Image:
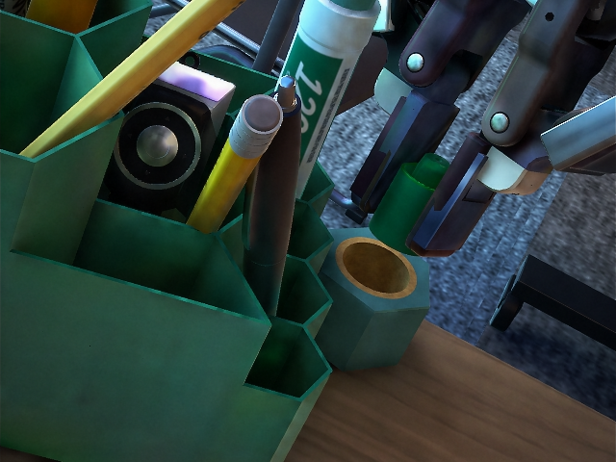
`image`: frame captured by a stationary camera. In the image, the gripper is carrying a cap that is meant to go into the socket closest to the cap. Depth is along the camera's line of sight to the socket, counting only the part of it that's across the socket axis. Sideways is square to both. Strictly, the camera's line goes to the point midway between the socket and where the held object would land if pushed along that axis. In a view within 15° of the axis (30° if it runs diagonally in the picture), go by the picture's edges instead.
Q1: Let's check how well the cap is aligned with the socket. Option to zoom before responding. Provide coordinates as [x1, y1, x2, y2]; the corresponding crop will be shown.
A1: [300, 120, 510, 330]
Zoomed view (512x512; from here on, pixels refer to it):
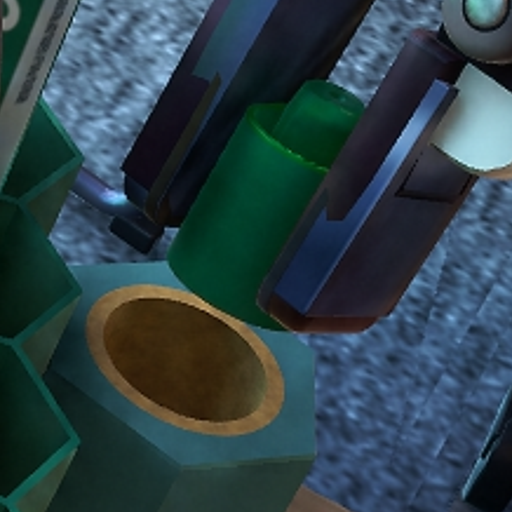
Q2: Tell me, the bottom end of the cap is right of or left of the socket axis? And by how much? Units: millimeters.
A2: Right, 1.6 mm
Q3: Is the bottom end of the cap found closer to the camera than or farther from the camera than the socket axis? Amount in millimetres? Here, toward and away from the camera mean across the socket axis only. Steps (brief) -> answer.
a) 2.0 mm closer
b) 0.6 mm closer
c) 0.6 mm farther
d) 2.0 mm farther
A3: Lower end at (238, 287), socket at (185, 358)
Gap along the axis ≈ 11.4 mm
Pushed straight in, it lands at (202, 356)
Its miss has a component of 10.0 px farther from the camera
Scale that way ≈ 4.91 px/mm
Offset = 10.0 / 4.91 = 2.0 mm
Answer: d
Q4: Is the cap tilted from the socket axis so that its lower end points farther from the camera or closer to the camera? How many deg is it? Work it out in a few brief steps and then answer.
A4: If it were straight, the cap would be seen about 55° from end-on
It's seen about 68° from end-on
Its tail end leans 68 - 55 = 13° farther from the camera, so its lower end points closer to the camera
Answer: Closer, 13 deg
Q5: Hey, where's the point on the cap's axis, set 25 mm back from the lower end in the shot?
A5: (330, 109)
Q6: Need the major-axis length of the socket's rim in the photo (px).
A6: 177 px
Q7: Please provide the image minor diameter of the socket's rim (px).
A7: 104 px
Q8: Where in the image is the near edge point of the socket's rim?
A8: (160, 406)
